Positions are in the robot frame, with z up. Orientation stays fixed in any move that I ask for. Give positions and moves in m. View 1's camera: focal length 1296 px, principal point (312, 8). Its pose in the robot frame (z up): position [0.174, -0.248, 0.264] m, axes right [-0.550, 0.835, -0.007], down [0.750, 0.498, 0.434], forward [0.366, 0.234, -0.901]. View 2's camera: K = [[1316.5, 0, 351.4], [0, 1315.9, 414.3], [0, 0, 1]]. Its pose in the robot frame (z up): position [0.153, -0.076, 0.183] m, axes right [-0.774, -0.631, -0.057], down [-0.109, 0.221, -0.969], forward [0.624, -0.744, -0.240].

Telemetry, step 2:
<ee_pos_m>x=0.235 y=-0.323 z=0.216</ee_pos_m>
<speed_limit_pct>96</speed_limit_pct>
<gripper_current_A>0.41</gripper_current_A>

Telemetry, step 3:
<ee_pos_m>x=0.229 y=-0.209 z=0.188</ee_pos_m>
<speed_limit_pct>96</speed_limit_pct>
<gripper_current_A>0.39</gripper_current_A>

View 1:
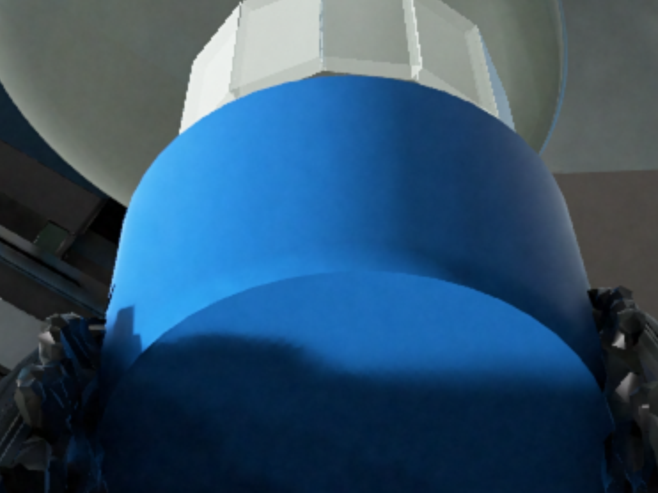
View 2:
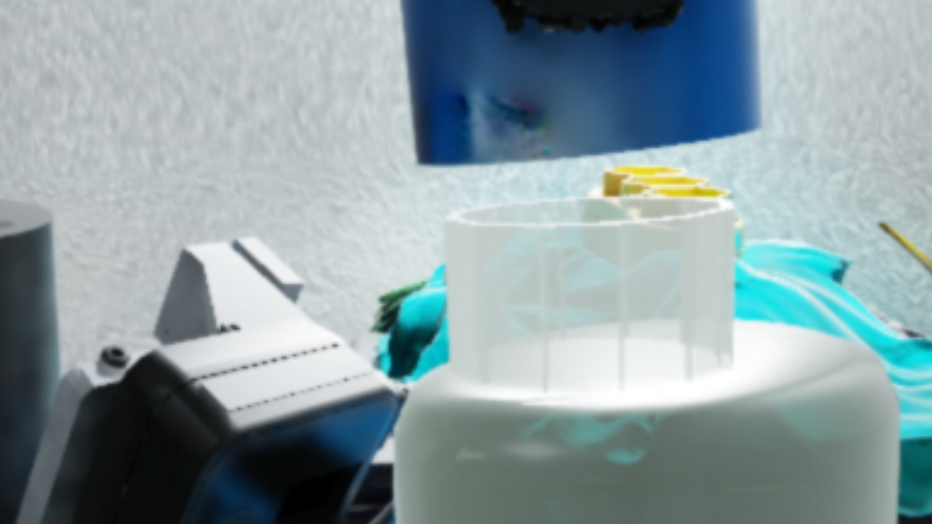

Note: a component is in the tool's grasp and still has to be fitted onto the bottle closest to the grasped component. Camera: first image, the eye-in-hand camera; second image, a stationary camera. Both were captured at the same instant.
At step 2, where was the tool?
x=0.235 y=-0.323 z=0.216
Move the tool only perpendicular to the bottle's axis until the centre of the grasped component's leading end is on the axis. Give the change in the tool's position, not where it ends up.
x=0.000 y=0.000 z=0.000
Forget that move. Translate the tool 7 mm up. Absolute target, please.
x=0.229 y=-0.209 z=0.195
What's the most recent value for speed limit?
96%
